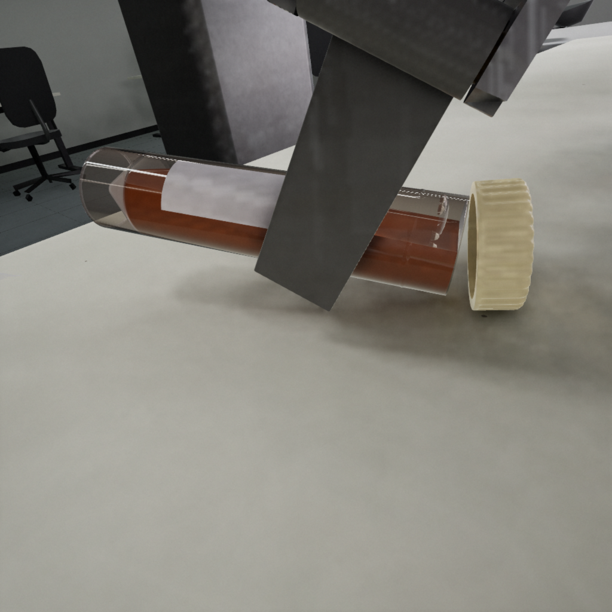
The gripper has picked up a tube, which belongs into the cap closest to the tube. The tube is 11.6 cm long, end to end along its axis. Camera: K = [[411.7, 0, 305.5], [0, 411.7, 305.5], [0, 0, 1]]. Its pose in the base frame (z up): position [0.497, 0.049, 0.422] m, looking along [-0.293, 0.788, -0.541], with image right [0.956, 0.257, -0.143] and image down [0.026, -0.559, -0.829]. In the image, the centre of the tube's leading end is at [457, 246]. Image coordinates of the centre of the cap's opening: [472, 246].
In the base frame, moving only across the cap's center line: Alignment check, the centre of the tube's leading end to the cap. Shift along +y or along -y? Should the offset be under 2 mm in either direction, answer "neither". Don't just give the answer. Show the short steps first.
Move down in the image ≈ 0.2 mm, along [0.03, -0.44, -0.90]
Move farther from the camera ≈ -0.4 mm, along [0.00, 0.90, -0.44]
y: 0.2 × -0.44 + -0.4 × 0.9 = -0.4 mm
So: neither

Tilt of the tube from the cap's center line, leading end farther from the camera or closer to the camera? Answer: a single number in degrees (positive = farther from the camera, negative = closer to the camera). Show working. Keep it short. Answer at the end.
If it were straight, the tube would be seen about 87° from end-on
It's seen about 87° from end-on
Its rear end leans 87 - 87 = 0°
So: 0

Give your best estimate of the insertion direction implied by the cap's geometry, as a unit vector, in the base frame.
[1.00, 0.01, 0.02]

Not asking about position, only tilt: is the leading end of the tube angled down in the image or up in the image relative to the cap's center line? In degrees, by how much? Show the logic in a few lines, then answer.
Leading end at [457, 246]
50 mm back along its center line: [287, 217]
If it were straight, that would be at [285, 253]
The difference has a component of 36.1 px up in the image
At about 3.29 px/mm, that's 36.1 / 3.29 = 11.0 mm
Its rear end leans asin(11.0 / 50) = 13° that way, so its leading end points down in the image
So: Down, 13 degrees

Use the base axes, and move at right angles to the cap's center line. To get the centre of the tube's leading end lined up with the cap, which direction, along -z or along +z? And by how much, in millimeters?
0.0 mm

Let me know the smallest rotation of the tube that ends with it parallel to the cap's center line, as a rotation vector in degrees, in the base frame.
[0, -12, 5]

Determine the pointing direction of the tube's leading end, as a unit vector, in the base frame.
[0.98, -0.08, -0.18]

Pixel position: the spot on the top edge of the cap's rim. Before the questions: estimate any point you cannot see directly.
[472, 193]

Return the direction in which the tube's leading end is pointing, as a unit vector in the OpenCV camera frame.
[0.94, 0.22, -0.25]

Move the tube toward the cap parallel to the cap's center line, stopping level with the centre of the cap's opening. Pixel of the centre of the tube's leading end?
[472, 246]

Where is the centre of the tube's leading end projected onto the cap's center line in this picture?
[457, 247]
